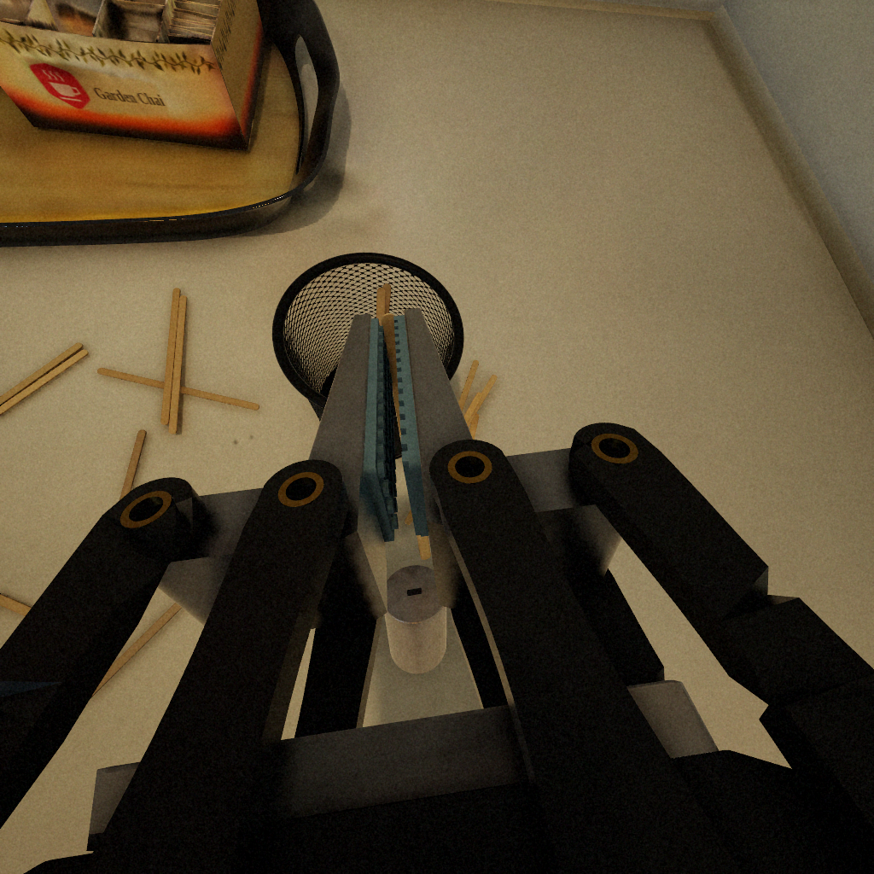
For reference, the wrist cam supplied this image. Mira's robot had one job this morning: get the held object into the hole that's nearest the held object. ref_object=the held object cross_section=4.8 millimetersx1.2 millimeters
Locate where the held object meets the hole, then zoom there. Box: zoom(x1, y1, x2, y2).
zoom(380, 530, 480, 630)
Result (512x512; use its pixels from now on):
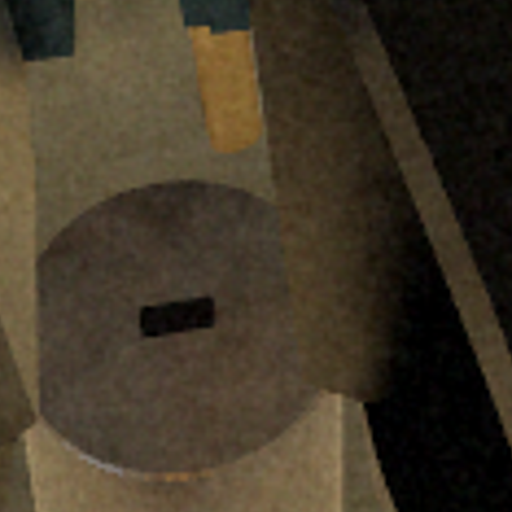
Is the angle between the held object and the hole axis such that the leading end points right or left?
right
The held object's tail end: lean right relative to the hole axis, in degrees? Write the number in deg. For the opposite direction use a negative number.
-4
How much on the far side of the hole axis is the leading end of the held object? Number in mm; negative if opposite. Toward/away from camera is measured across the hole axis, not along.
8
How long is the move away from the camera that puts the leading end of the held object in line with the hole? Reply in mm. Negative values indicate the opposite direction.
-8
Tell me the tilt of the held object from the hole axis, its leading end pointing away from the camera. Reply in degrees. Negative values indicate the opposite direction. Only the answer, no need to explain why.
1
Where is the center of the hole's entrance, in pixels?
(177,316)
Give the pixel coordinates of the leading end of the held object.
(236,146)
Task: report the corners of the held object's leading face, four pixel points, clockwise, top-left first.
(210,148), (259,133), (263,144), (213,159)
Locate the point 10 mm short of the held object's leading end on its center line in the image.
(225,72)
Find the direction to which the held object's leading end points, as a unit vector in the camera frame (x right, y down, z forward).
[0.08, 0.82, 0.56]
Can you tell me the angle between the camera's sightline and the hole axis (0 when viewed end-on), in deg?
34
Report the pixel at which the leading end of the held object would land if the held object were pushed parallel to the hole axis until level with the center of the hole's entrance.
(240,235)
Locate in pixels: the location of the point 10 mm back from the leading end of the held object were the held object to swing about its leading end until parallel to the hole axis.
(233,70)
